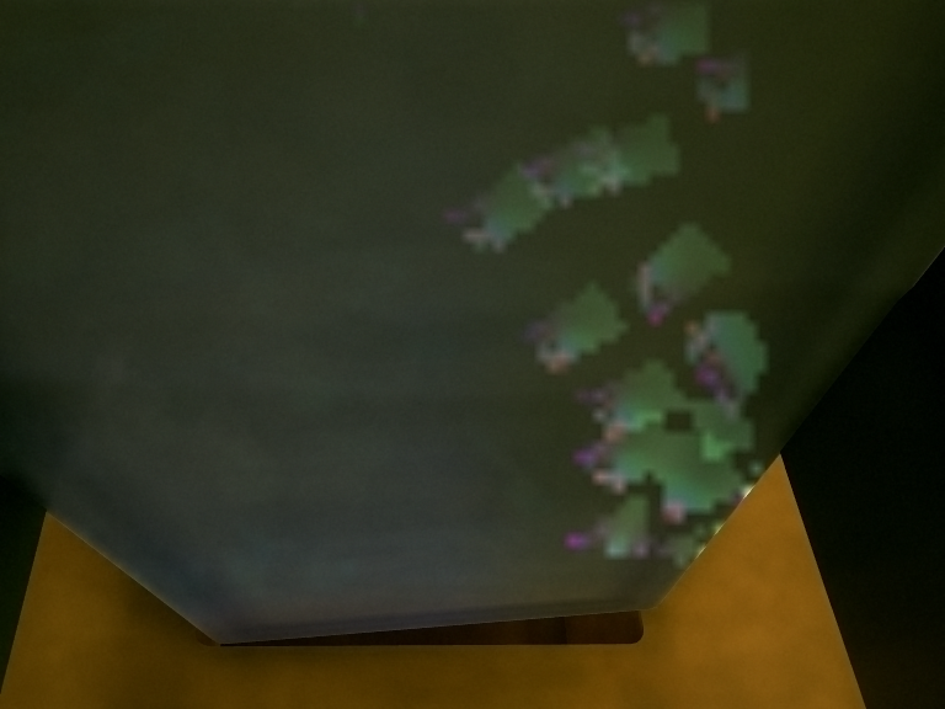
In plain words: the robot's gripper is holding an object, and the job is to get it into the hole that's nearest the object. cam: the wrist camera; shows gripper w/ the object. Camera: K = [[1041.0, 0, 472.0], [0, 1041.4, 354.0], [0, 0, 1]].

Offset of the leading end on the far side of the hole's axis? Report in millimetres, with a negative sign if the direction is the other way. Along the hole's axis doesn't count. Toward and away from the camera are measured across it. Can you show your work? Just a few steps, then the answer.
Leading end at x=430, y=498, hole at x=421, y=522
Gap along the axis ≈ 8.9 mm
Pushed straight in, it lands at x=422, y=535
Its miss has a component of 12.9 px to the near side
Scale that way ≈ 7.0 px/mm
Offset = 12.9 / 7.0 = 1.8 mm
Final answer: -1.8
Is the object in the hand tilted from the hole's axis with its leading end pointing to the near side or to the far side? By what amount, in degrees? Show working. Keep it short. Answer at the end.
If it were straight, the object would be seen about 32° from end-on
It's seen about 17° from end-on
Its tail end leans 32 - 17 = 15° to the near side, so its leading end points to the far side
Final answer: Far side, 15°
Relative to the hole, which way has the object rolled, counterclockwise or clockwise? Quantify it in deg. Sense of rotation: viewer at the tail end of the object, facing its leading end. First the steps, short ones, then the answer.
Across its leading end, its midline runs from x=214, y=514 to x=643, y=481
Matched to the hole, that would run from x=214, y=508 to x=644, y=487
So it's rolled about 2° counterclockwise
Final answer: Counterclockwise, 2°
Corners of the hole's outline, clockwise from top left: x=218, y=412, x=606, y=422, x=646, y=644, x=192, y=646
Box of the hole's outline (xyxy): [192, 412, 646, 646]
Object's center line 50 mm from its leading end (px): x=405, y=297
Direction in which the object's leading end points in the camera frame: [0.00, 0.42, 0.91]
